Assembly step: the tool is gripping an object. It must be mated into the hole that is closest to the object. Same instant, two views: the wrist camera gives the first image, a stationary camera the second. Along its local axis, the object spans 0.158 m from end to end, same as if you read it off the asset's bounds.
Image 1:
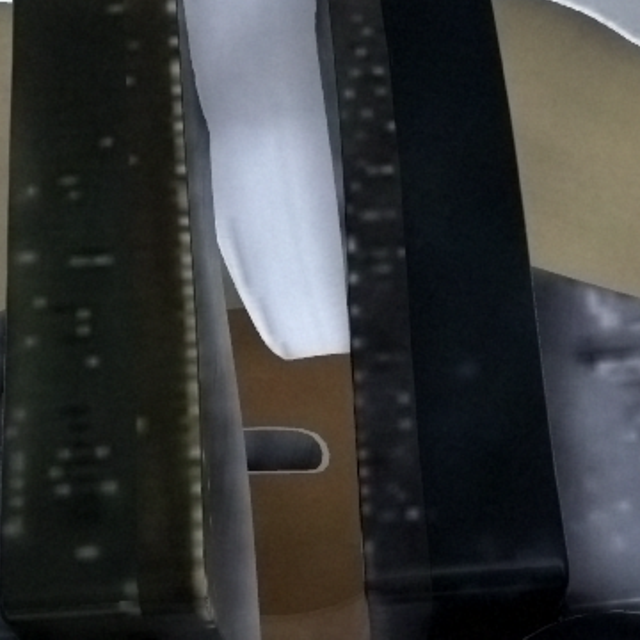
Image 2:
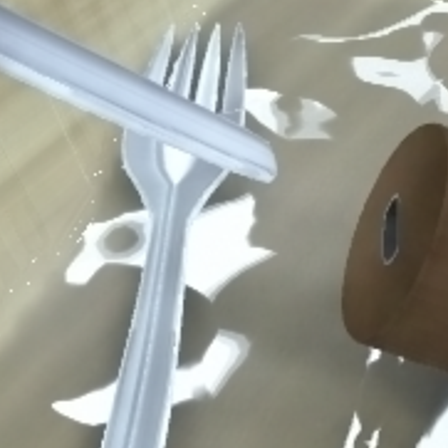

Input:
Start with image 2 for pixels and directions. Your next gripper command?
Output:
Tilt the object's rear end 3° toward the bottom of the picture and 21° away from the viewer, pivoting on its leading end. Shift the object 3 mm toward the bottom of the picture and 1 mm toward the viewer. Then push it straight in.
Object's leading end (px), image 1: (321, 348)
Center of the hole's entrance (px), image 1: (262, 449)
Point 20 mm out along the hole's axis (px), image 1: (287, 329)
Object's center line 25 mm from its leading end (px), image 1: (295, 245)
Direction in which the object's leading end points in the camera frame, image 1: [0.10, 0.43, 0.90]
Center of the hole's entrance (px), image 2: (390, 230)
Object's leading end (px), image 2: (273, 165)
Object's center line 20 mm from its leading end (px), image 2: (161, 116)
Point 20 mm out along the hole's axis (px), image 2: (265, 185)
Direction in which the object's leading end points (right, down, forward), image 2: [0.84, 0.34, 0.43]
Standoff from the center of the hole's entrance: 20 mm
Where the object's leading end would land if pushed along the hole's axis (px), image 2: (396, 209)
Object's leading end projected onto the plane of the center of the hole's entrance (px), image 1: (294, 464)
